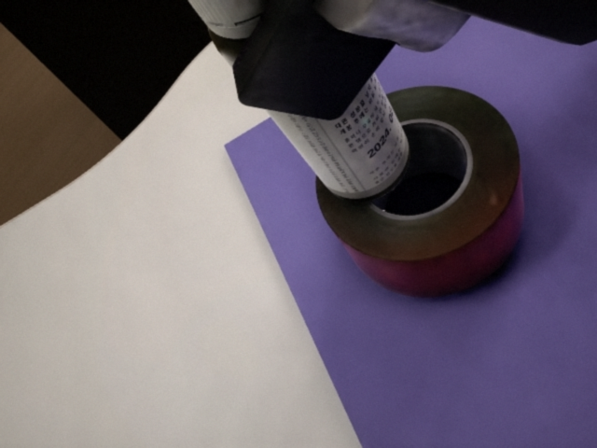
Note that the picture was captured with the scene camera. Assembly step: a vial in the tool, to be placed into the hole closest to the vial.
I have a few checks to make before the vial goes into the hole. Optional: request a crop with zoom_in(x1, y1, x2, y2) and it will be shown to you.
zoom_in(230, 50, 560, 380)
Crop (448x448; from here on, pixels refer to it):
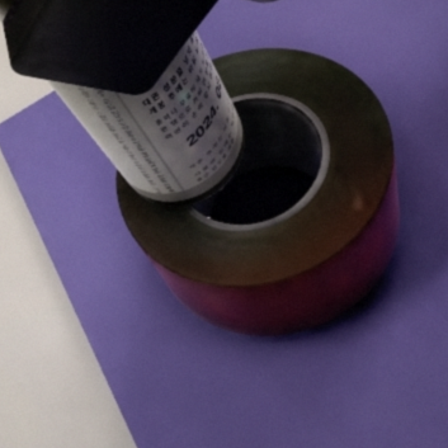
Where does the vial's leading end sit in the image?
[185, 153]
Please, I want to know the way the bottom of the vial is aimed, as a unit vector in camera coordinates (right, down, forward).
[0.39, 0.40, 0.83]
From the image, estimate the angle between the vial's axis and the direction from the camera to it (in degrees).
34
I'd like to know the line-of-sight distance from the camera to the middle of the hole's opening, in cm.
16.9 cm
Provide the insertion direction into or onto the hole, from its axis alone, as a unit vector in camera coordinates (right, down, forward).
[0.35, 0.44, 0.83]
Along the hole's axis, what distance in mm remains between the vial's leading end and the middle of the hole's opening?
1.8 mm
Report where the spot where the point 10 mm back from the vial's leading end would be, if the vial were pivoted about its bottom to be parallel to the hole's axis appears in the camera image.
[170, 124]
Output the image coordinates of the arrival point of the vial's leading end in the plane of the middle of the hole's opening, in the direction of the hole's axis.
[187, 158]
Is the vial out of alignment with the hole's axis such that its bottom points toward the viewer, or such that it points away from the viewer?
away
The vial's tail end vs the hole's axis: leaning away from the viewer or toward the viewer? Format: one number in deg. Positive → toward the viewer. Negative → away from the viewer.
+2
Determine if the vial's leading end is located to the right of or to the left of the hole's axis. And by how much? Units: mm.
10.0 mm left
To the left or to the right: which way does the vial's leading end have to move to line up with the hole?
right
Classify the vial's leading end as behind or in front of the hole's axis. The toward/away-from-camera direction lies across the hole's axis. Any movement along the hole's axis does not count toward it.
behind
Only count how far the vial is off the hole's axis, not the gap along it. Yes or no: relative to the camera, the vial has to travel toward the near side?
Yes
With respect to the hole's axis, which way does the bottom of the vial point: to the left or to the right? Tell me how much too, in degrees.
3° right
